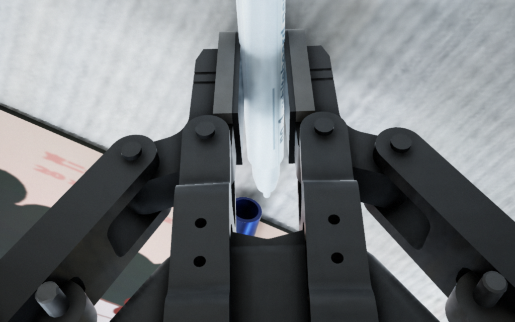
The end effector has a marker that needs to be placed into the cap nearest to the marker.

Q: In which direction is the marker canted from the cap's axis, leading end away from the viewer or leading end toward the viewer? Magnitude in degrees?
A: Away, 11°
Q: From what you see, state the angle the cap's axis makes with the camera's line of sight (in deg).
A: 42°
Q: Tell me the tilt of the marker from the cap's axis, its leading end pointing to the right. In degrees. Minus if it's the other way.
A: 11
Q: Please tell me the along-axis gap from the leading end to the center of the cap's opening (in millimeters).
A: 15 mm
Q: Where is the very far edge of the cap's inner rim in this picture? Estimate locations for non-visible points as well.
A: (248,199)
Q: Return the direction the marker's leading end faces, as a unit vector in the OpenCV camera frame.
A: [0.03, 0.62, 0.79]
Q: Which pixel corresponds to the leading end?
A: (266,195)
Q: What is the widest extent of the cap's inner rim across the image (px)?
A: 26 px
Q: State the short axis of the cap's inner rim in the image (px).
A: 19 px
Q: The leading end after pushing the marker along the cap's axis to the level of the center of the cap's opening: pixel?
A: (259,217)
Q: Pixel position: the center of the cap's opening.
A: (245,209)
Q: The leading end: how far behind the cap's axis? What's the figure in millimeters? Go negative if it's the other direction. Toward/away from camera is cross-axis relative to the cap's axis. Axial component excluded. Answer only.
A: -2
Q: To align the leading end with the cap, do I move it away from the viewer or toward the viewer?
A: Away
